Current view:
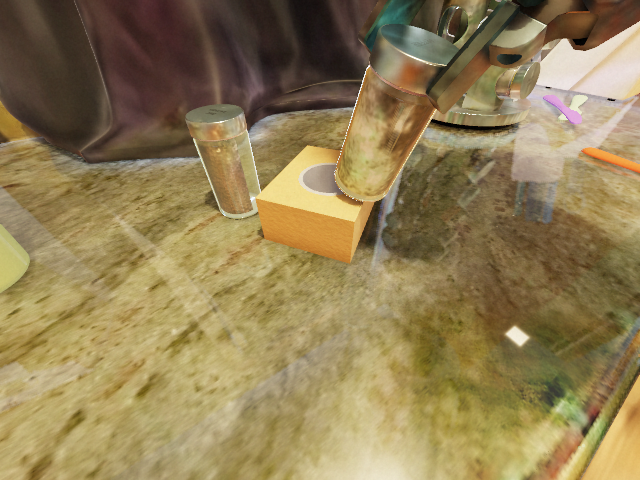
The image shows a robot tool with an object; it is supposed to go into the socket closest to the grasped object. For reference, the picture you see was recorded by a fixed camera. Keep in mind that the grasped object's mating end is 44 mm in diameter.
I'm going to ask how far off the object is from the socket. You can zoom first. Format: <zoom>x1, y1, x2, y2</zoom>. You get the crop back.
<zoom>210, 0, 490, 280</zoom>
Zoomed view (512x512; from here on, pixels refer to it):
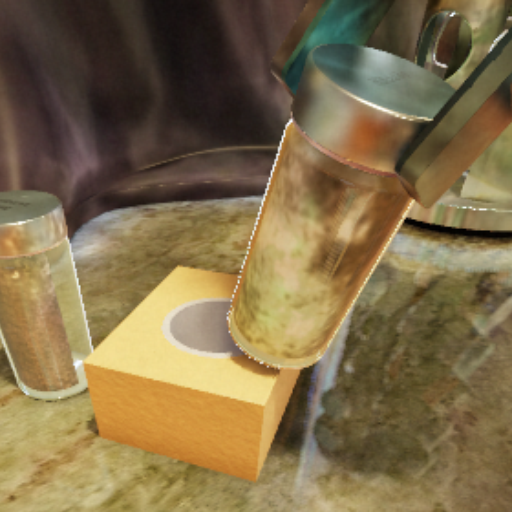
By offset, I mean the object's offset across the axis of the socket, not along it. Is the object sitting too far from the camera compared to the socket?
No
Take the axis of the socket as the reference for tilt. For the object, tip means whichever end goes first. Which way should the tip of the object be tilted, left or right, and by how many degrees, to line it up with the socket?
Right, 13 degrees
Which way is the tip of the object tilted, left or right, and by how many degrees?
Left, 13 degrees
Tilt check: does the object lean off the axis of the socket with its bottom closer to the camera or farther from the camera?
Farther
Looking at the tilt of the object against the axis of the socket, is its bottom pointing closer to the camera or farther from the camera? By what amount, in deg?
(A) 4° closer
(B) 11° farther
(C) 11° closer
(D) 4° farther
B
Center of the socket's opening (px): (218, 324)
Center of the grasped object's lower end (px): (275, 333)
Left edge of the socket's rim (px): (169, 322)
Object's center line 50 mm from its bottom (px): (323, 225)
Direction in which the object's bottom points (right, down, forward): [-0.19, 0.53, 0.83]
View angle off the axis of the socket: 59°
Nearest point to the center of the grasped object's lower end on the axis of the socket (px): (219, 312)
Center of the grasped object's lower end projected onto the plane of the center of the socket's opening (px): (274, 346)
